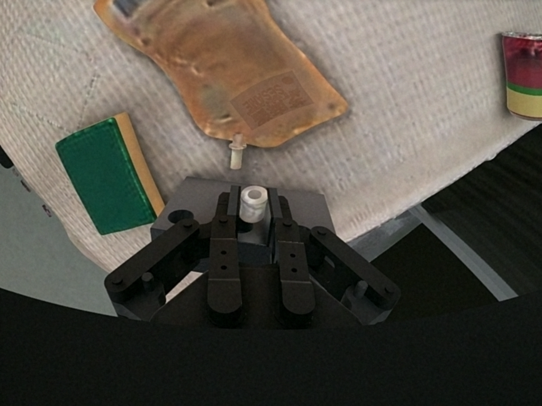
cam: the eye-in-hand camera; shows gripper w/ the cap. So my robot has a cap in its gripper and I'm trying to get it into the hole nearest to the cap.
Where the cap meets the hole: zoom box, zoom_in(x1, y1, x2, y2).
zoom_in(200, 170, 300, 270)
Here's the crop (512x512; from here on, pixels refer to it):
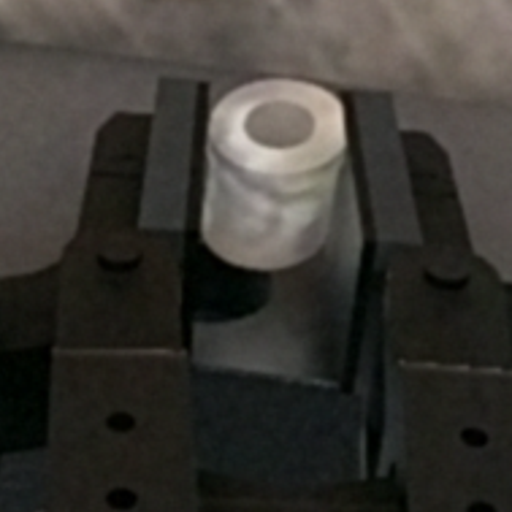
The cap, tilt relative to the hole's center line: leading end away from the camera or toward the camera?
Away
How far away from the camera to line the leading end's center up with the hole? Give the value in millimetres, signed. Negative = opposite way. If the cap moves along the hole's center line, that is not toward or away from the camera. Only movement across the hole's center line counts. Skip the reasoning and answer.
-3.4
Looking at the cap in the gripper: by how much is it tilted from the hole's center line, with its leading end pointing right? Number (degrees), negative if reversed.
-1
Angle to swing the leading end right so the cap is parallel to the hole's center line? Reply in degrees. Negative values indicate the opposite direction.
1
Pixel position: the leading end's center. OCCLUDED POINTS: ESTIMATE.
(260, 232)
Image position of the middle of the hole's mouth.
(204, 281)
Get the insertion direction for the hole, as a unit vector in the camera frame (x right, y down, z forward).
[-0.14, 0.87, 0.48]
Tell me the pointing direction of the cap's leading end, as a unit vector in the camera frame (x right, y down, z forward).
[-0.16, 0.76, 0.63]
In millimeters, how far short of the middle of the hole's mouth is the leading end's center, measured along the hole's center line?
6.2 mm
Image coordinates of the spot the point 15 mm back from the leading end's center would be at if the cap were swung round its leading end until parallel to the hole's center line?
(273, 131)
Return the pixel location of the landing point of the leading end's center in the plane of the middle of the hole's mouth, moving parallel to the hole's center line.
(256, 272)
